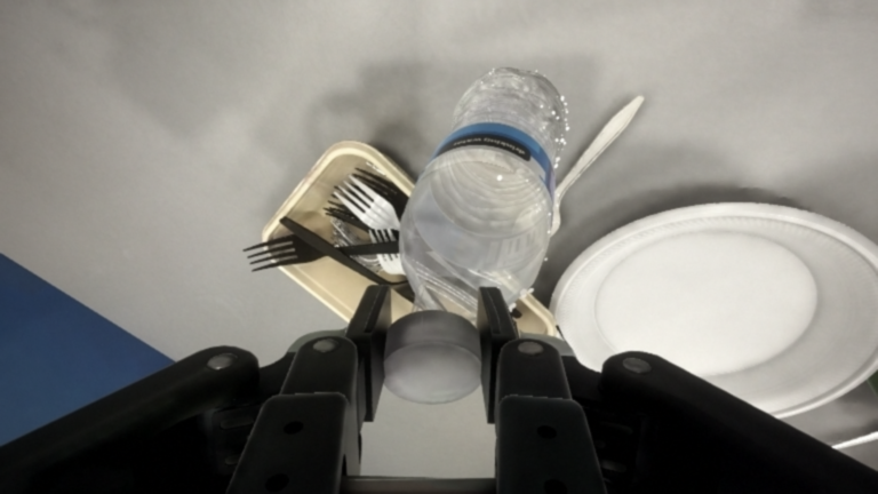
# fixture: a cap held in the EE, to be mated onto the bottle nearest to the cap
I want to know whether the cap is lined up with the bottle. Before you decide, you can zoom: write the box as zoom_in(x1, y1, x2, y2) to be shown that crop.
zoom_in(350, 250, 520, 420)
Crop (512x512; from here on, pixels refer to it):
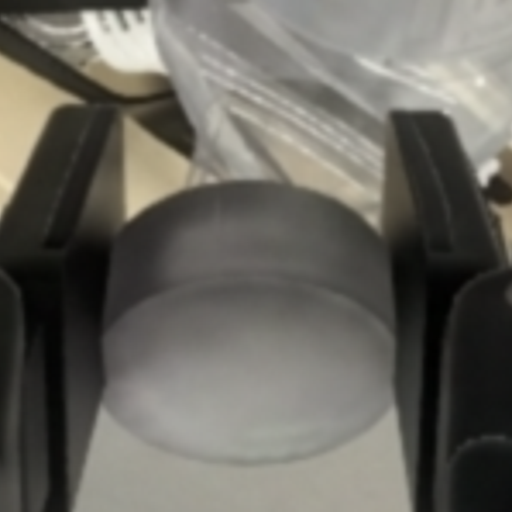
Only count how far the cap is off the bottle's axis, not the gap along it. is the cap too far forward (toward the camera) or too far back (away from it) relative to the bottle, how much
too far forward, 1 mm
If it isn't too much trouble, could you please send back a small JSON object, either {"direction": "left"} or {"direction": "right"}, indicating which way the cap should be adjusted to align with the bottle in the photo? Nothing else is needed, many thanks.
{"direction": "right"}
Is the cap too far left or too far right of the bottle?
left
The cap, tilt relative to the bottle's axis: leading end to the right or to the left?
left
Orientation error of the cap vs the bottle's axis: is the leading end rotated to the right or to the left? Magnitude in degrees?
14.7° left
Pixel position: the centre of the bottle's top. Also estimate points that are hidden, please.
(282, 222)
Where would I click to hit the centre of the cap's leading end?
(248, 278)
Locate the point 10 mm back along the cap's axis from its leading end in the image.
(248, 363)
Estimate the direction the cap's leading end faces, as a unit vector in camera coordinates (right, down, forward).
[-0.01, -0.62, 0.79]
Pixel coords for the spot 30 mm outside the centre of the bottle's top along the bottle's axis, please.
(202, 467)
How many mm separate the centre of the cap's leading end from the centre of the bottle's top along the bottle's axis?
10 mm
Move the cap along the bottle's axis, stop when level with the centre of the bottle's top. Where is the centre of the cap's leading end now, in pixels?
(271, 208)
